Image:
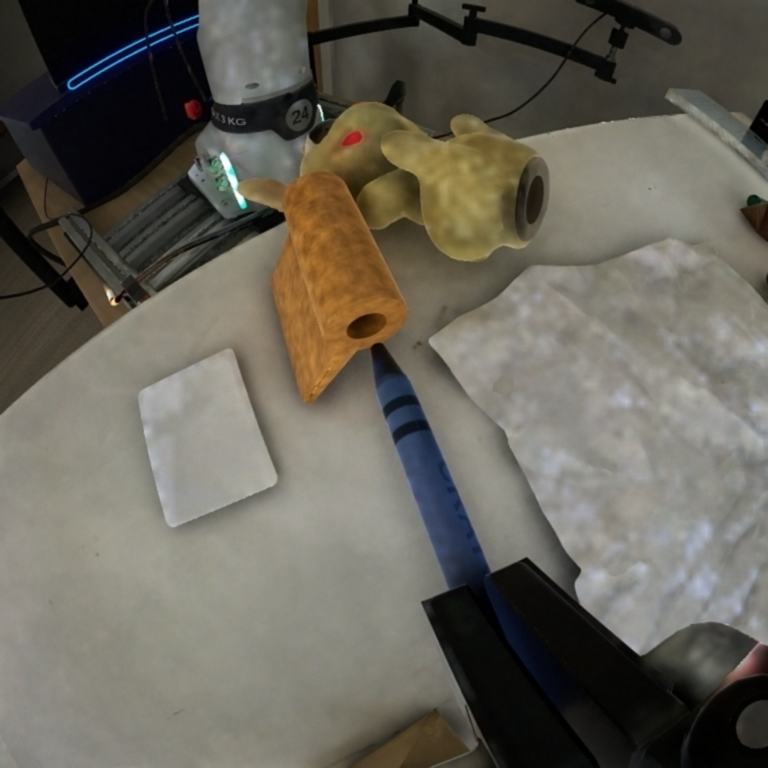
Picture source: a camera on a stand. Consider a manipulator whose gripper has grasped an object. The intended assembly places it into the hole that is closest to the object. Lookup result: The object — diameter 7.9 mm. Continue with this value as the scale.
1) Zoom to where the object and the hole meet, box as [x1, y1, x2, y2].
[290, 310, 480, 500]
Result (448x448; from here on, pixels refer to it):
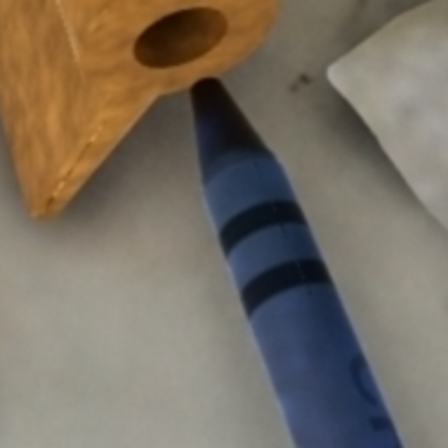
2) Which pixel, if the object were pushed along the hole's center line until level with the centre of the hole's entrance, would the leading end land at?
[184, 36]
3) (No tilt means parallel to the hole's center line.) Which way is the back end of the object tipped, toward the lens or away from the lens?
Toward the lens
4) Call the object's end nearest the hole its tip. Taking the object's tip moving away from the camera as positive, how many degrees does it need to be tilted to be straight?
-12°
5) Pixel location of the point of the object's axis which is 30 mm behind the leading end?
[312, 355]
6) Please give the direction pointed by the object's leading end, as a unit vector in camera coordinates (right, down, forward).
[-0.30, -0.78, 0.55]
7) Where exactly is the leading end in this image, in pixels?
[204, 86]
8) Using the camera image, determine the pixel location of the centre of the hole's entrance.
[180, 38]
